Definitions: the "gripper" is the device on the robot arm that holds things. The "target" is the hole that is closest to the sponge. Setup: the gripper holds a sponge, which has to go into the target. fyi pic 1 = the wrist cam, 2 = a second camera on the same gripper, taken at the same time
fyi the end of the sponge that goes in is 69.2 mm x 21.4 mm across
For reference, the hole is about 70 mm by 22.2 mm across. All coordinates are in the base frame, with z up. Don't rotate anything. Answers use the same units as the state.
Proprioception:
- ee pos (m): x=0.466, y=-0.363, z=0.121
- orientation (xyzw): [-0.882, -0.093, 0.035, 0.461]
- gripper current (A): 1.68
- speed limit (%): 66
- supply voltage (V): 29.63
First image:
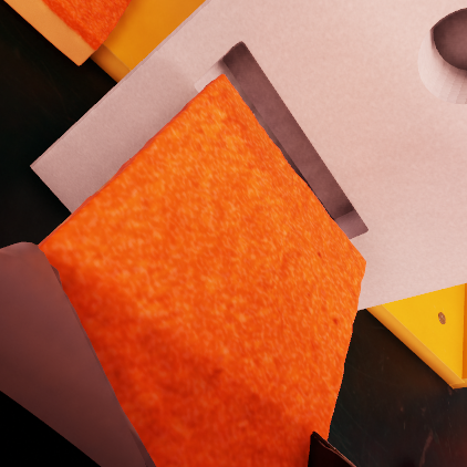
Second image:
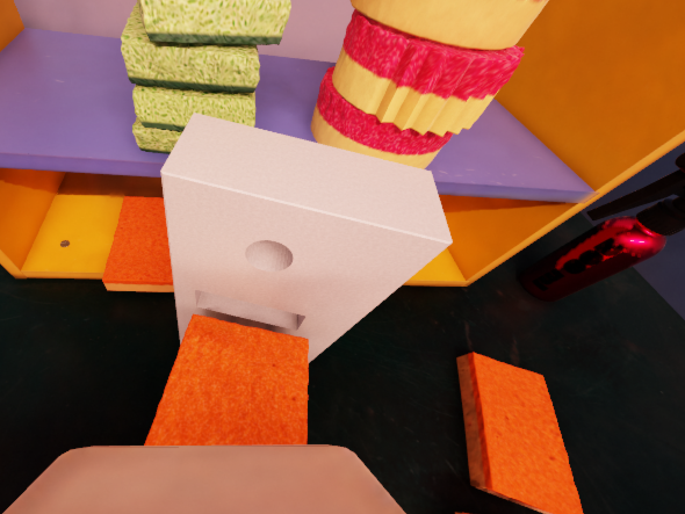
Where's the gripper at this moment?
x=0.466, y=-0.363, z=0.121
